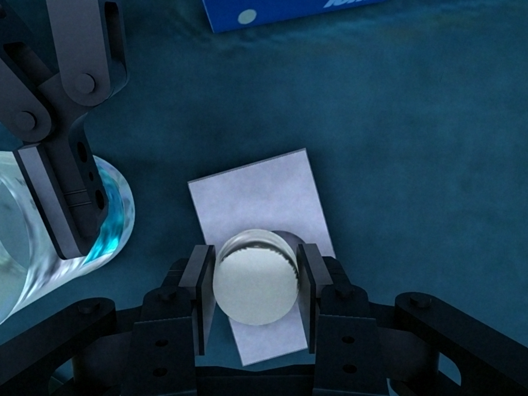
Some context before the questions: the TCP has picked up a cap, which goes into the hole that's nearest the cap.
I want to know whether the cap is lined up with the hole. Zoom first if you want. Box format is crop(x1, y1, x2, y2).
crop(160, 160, 330, 330)
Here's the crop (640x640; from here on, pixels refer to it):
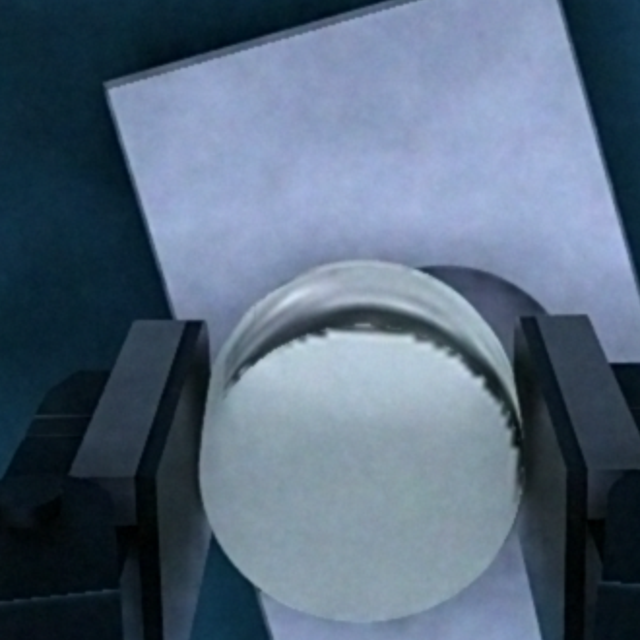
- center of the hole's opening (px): (443, 400)
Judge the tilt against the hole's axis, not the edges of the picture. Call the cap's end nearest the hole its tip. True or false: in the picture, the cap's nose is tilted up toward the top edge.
True
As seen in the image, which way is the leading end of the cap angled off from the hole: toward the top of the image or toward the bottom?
top
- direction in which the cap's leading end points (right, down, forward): [-0.02, -0.23, 0.97]
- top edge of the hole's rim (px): (443, 265)
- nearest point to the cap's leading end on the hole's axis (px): (455, 470)
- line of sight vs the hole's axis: 14°
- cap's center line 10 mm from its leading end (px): (362, 438)
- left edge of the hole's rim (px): (306, 401)
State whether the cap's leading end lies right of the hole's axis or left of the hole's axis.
left
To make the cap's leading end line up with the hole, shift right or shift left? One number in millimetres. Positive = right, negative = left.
10
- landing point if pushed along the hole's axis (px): (363, 339)
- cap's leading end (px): (361, 398)
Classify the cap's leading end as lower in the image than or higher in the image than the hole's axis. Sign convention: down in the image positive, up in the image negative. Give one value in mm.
-8
